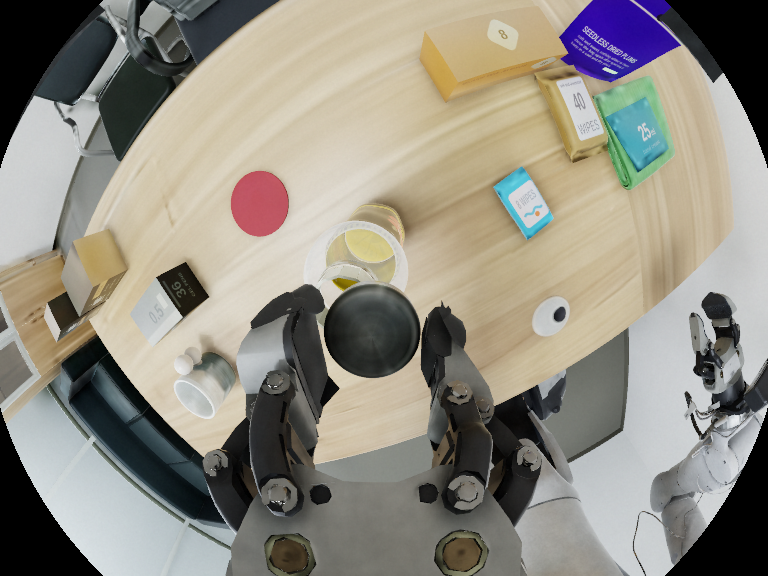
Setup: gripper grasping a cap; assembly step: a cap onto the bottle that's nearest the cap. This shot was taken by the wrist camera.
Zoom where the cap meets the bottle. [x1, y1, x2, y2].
[270, 160, 510, 400]
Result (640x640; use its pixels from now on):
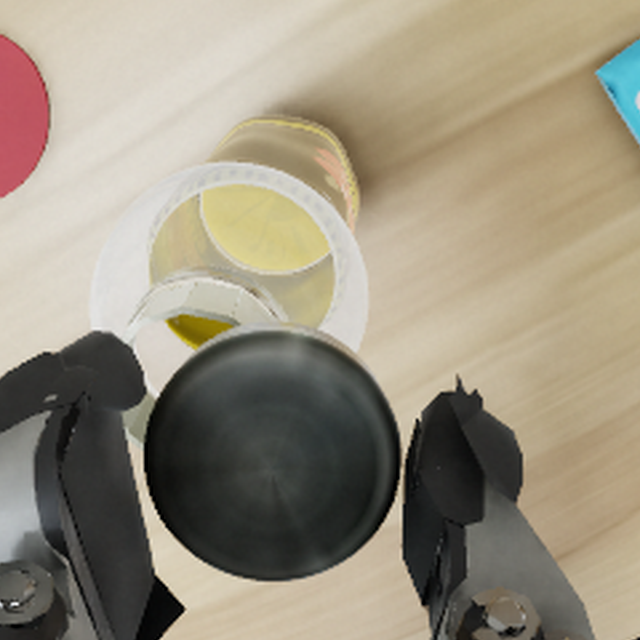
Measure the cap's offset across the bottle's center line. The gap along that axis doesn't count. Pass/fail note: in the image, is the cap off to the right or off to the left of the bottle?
Off to the right
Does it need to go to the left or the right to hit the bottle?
left
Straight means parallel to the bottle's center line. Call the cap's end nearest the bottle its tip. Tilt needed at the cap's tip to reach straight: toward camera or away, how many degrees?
Toward, 15°
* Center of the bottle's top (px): (193, 394)
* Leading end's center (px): (274, 437)
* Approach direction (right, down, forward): [0.04, -0.37, 0.93]
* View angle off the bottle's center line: 28°
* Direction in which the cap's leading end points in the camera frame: [-0.01, -0.12, 0.99]
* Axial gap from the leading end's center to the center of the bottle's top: 11.2 mm
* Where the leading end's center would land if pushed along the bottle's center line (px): (279, 408)
